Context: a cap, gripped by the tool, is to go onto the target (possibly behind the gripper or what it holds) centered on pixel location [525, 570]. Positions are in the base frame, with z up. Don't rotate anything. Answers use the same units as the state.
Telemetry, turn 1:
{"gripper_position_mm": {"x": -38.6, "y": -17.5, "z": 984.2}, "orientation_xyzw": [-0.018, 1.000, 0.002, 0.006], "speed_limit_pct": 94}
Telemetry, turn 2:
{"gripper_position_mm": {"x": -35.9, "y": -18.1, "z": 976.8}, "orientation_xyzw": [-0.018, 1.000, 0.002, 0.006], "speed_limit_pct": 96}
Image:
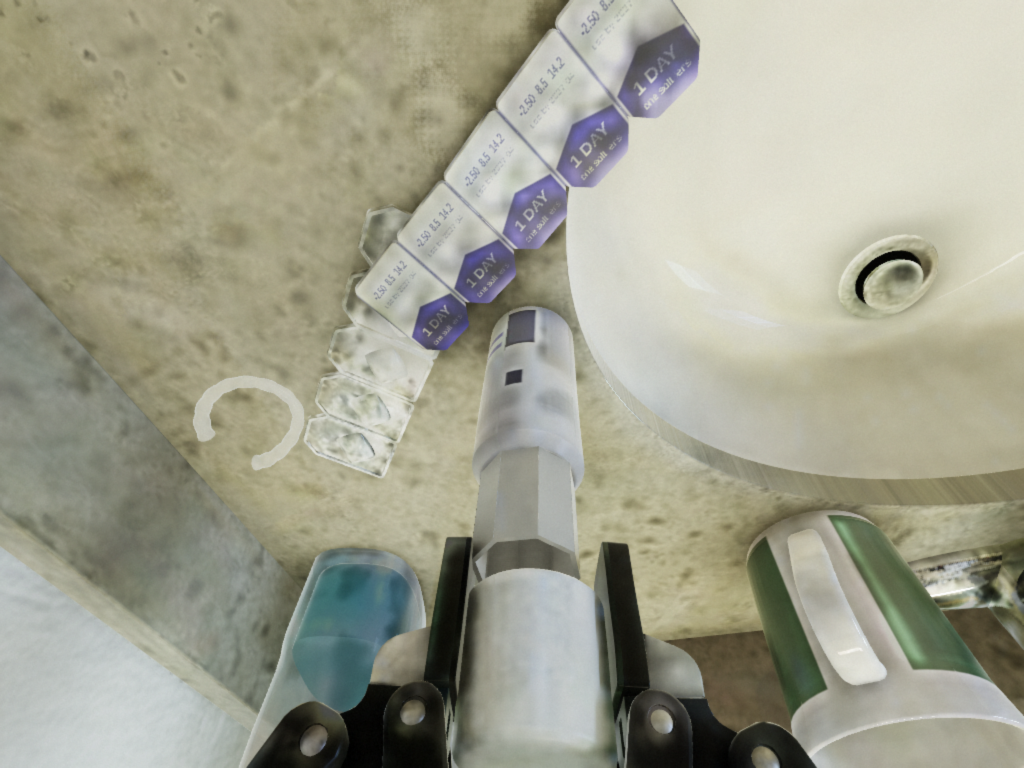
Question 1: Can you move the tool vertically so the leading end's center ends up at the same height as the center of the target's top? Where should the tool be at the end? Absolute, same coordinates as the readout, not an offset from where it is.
{"x": -35.9, "y": -18.1, "z": 969.3}

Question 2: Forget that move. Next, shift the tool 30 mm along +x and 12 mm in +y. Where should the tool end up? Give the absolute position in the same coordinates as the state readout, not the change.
{"x": -5.9, "y": -6.1, "z": 976.8}
